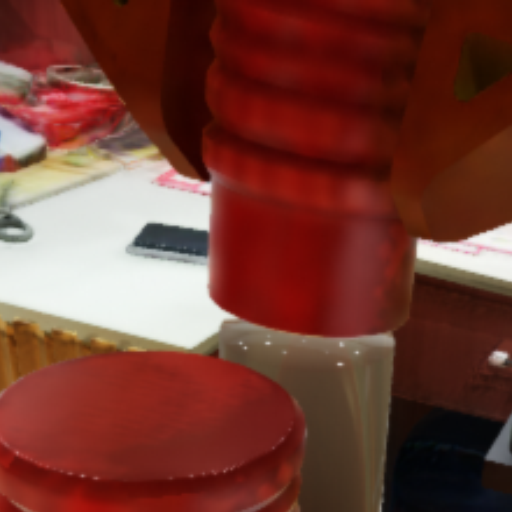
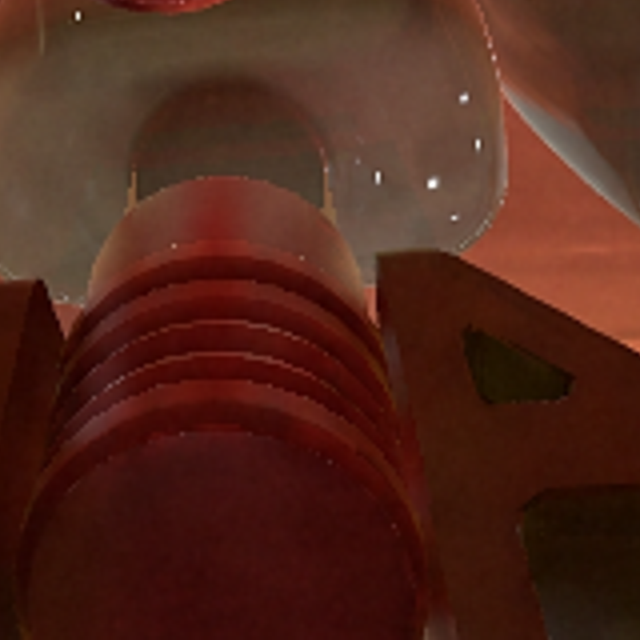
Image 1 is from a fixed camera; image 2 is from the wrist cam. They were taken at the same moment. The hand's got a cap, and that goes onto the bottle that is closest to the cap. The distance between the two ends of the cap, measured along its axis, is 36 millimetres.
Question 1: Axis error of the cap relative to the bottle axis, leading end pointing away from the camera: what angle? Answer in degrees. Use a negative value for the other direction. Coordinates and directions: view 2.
-5

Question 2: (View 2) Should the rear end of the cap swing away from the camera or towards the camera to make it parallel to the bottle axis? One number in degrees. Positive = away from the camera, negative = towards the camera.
-5

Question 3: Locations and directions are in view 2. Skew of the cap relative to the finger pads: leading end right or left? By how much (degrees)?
left, 1°
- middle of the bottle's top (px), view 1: [309, 334]
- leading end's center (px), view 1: [311, 305]
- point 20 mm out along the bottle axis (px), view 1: [315, 158]
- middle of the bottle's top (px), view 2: [229, 288]
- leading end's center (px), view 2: [226, 303]
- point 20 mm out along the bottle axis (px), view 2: [227, 395]
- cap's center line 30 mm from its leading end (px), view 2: [221, 534]
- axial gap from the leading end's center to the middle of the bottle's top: 3.6 mm
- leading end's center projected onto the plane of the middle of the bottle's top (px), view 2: [226, 286]
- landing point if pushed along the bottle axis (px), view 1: [310, 335]

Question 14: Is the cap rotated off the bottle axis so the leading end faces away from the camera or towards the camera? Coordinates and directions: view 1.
towards

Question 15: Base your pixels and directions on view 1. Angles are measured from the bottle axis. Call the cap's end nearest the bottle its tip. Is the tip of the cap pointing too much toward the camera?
Yes

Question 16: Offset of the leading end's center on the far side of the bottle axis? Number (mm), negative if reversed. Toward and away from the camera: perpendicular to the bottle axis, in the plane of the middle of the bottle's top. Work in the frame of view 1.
-0.2
